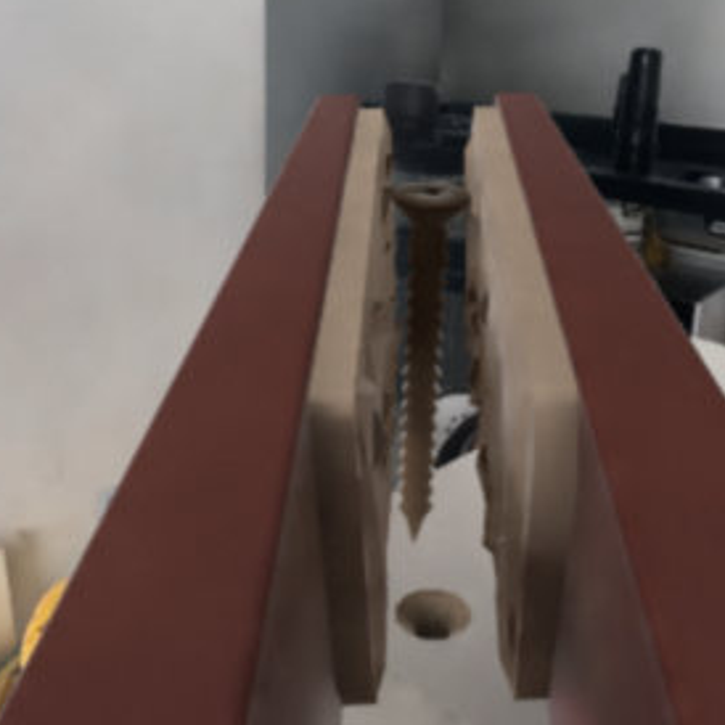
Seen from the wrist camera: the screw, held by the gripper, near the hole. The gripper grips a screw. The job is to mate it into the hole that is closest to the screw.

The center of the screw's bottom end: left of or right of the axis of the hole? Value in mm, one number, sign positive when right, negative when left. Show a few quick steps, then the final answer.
Leading end at [413, 544], hole at [433, 613]
Gap along the axis ≈ 6.6 mm
Pushed straight in, it lands at [410, 601]
Its miss has a component of 23.2 px left
Scale that way ≈ 9.84 px/mm
Offset = 23.2 / 9.84 = 2.4 mm
Final answer: -2.4
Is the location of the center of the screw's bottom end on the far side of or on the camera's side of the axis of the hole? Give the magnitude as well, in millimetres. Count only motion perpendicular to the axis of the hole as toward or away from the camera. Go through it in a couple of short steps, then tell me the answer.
Leading end at [413, 544], hole at [433, 613]
Gap along the axis ≈ 6.6 mm
Pushed straight in, it lands at [410, 601]
Its miss has a component of 11.0 px away from the camera
Scale that way ≈ 6.56 px/mm
Offset = 11.0 / 6.56 = 1.7 mm
Final answer: 1.7 mm to the far side
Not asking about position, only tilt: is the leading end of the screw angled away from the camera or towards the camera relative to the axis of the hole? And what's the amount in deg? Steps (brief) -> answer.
Leading end at [413, 544]
30 mm back along its center line: [427, 264]
If it were straight, that would be at [427, 254]
The difference has a component of 7.8 px towards the camera
At about 2.69 px/mm, that's 7.8 / 2.69 = 2.9 mm
Its upper end leans asin(2.9 / 30) = 6° that way, so its leading end points away from the camera
Final answer: 6° away
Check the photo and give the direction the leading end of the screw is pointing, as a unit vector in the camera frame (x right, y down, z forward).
[-0.06, 0.94, 0.33]
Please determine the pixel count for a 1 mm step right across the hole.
9.9
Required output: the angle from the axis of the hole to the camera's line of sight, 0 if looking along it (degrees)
52
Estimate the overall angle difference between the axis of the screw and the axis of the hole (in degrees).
6
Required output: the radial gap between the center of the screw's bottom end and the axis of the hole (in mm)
2.9
